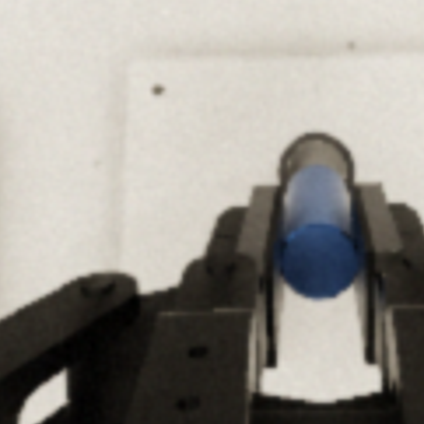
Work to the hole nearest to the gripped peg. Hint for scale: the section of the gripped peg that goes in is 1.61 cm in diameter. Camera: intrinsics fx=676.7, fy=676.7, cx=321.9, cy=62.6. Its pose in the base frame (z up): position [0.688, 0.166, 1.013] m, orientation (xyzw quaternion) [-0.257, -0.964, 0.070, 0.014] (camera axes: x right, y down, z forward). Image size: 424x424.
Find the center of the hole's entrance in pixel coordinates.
[316, 170]
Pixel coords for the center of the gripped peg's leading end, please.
[316, 192]
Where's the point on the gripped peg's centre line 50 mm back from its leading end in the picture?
[318, 262]
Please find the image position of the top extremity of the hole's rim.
[316, 140]
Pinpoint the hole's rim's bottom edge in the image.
[316, 201]
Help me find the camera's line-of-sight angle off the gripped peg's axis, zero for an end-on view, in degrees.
16°
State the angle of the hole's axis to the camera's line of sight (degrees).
1°
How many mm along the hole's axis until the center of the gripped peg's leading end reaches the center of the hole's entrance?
Unclear when looking along the axis: probably 0 to 17 mm. A side view would help.
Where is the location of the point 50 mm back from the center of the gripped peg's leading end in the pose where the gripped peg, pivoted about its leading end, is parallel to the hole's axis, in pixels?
[312, 203]
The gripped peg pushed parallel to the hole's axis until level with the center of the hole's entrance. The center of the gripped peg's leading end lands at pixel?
[317, 191]
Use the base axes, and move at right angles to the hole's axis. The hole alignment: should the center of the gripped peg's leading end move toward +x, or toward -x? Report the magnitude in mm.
-x, 2.7 mm
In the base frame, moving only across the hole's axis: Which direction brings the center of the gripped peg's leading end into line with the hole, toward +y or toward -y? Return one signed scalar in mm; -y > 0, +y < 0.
5.0
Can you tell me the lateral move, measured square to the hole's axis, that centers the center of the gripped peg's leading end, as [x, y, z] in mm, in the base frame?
[-2.7, -5.0, 0.0]
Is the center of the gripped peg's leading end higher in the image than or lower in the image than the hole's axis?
Lower
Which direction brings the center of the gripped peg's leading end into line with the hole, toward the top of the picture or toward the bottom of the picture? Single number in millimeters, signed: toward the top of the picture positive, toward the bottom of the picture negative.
5.7
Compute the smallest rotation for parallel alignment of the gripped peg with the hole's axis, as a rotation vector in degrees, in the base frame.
[12, -6, 0]
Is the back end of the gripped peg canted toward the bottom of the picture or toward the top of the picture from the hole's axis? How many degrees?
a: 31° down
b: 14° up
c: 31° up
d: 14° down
d
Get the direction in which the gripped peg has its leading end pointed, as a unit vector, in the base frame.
[-0.10, -0.21, -0.97]
